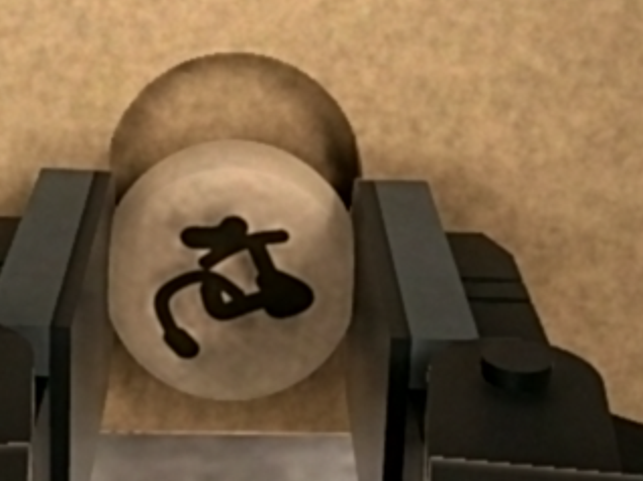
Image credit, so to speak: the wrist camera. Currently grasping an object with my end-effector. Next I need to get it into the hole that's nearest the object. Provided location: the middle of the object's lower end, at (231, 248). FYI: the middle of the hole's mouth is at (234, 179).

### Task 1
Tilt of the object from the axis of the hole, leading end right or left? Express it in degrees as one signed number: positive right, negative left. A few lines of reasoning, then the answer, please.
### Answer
Leading end at (231, 248)
10 mm back along its center line: (230, 290)
If it were straight, that would be at (232, 276)
The difference has a component of 1.1 px left
At about 10.76 px/mm, that's 1.1 / 10.76 = 0.1 mm
Its tail end leans asin(0.1 / 10) = 1° that way, so its leading end points right
So: 1
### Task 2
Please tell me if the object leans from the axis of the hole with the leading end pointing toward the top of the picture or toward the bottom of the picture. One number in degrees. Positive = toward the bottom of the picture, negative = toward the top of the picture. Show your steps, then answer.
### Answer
Leading end at (231, 248)
10 mm back along its center line: (230, 290)
If it were straight, that would be at (232, 276)
The difference has a component of 14.7 px toward the bottom of the picture
At about 10.5 px/mm, that's 14.7 / 10.5 = 1.4 mm
Its tail end leans asin(1.4 / 10) = 8° that way, so its leading end points toward the top of the picture
So: -8
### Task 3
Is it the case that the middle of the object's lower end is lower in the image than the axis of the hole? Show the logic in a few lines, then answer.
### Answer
Leading end at (231, 248), hole at (234, 179)
Gap along the axis ≈ 1.7 mm
Pushed straight in, it lands at (231, 244)
Its miss has a component of 64.6 px toward the bottom of the picture
Scale that way ≈ 9.84 px/mm
Offset = 64.6 / 9.84 = 6.6 mm
So: Yes
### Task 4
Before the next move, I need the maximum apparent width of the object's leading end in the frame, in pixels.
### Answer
239
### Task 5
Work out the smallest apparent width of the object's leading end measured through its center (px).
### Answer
221
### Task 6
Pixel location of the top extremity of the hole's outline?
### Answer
(233, 51)
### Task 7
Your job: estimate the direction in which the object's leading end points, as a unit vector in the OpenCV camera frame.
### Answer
[0.00, -0.24, 0.97]
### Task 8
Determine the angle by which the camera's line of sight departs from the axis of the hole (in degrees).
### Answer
12
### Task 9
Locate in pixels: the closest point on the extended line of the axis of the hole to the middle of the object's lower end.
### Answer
(234, 183)
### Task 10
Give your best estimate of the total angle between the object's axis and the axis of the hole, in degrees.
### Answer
8
